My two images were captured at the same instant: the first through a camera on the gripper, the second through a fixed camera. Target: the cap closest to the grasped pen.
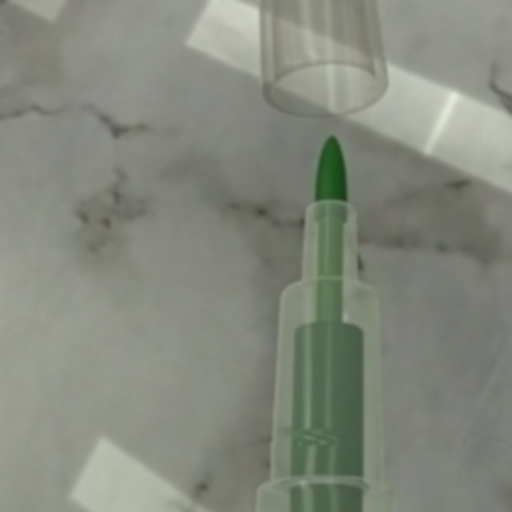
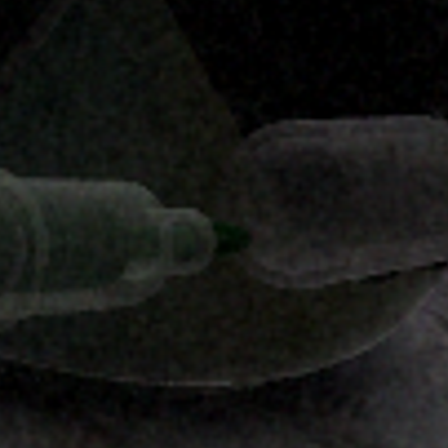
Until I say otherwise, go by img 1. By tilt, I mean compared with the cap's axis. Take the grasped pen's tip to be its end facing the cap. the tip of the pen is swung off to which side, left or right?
right
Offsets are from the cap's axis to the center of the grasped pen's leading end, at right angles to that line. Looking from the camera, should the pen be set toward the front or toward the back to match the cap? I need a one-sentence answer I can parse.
It should be set toward the front.
